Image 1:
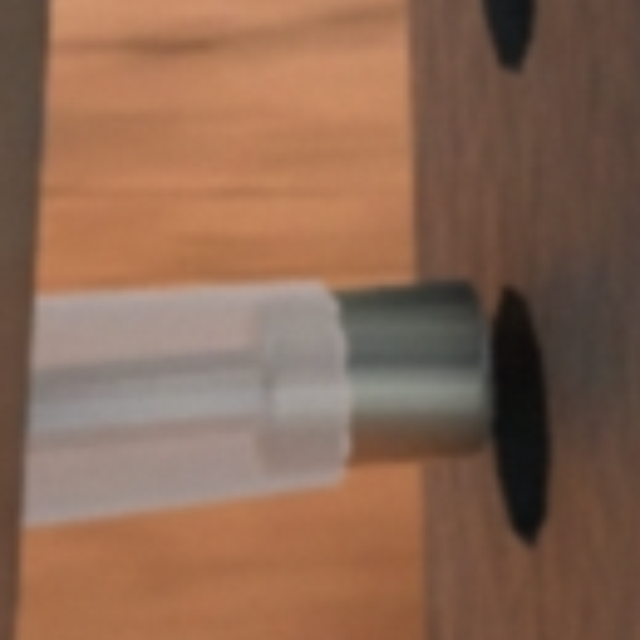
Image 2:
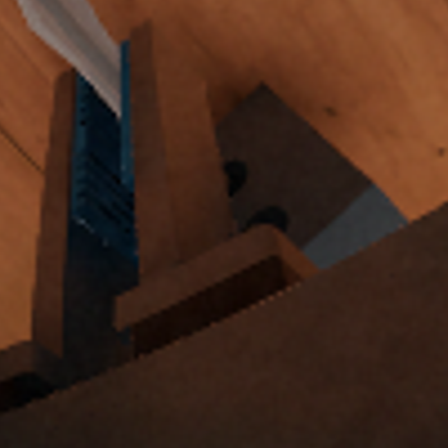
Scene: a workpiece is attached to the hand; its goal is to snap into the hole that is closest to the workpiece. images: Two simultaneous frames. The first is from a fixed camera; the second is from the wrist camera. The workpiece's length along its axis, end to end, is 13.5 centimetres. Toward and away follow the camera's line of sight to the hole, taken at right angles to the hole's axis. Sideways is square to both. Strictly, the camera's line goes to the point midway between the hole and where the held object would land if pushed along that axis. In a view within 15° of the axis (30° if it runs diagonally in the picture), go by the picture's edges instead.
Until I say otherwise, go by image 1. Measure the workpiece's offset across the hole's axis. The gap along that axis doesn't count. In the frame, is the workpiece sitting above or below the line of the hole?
Above

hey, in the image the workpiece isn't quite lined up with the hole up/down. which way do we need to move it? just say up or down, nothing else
down

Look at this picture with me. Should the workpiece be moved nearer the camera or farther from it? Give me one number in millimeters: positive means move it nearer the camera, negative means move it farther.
-3.7 mm

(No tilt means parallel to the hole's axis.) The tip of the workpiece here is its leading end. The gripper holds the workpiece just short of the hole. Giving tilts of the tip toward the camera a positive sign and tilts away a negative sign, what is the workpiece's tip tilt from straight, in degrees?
+2°

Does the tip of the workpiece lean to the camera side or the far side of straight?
It leans to the camera side, by 2°.
